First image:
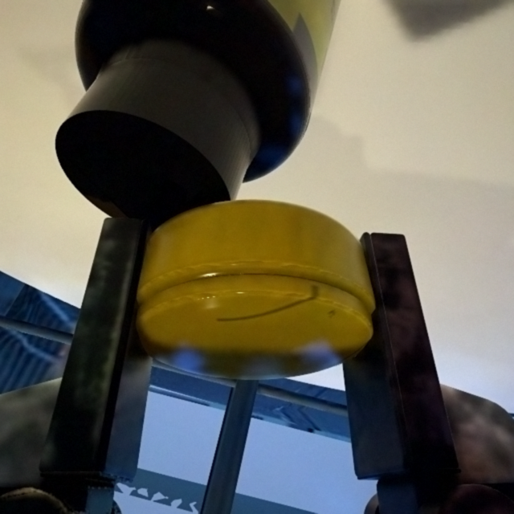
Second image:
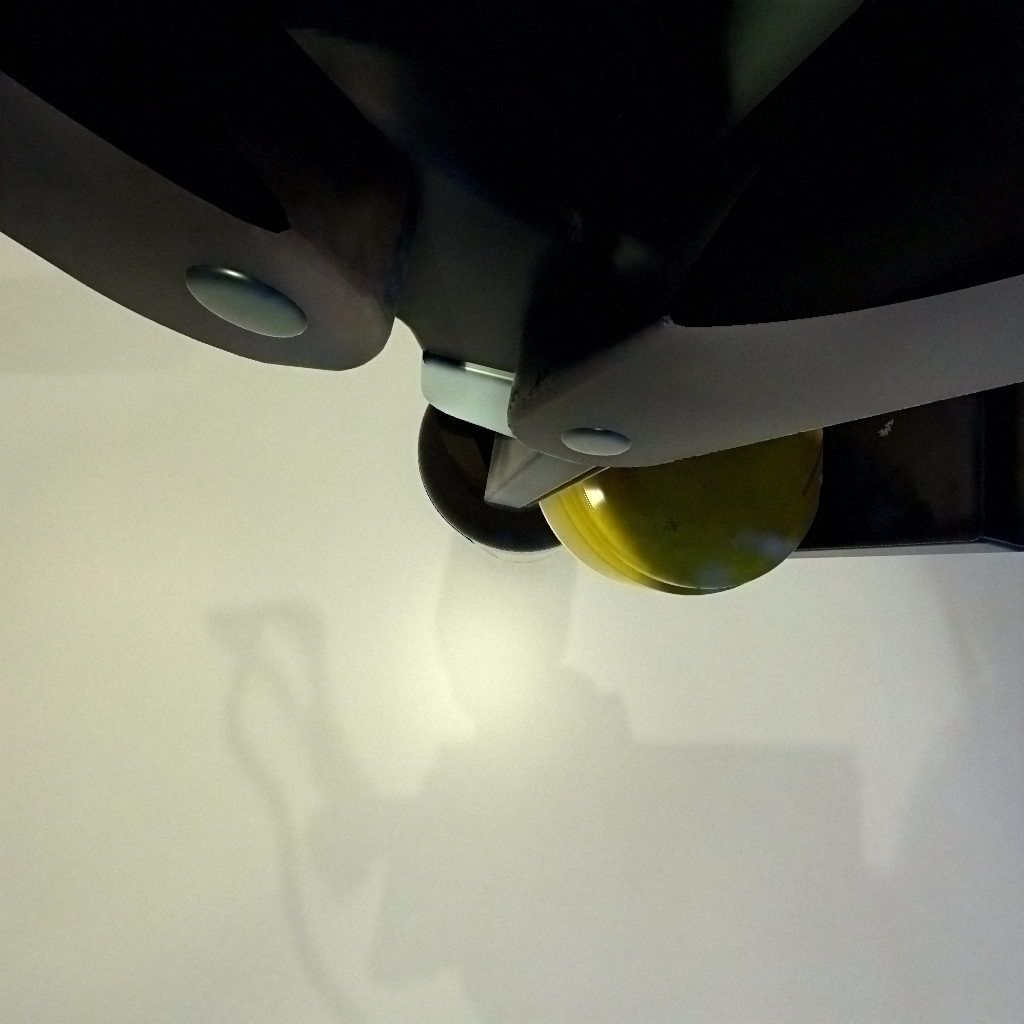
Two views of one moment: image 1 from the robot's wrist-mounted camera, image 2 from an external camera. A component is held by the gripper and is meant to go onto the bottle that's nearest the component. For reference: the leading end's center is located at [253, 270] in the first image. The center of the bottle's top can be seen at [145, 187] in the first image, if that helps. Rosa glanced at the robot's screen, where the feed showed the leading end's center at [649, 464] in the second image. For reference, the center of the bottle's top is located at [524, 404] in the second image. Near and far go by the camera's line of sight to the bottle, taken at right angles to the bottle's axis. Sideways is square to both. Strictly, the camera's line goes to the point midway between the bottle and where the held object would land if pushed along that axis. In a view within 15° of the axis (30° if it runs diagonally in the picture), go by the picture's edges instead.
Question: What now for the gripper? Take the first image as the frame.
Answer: Tilt the component's tail end 12.8° to the left and 4.6° away from the viewer, pivoting on its leading end. Move the component 23.3 mm to the left and 3.5 mm toward the viewer. Then push it straight on.
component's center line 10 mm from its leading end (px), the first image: [253, 320]
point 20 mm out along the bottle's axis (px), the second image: [527, 350]
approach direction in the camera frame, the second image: [0.01, 0.14, 0.99]
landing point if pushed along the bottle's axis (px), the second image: [639, 472]
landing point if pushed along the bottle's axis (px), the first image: [260, 244]
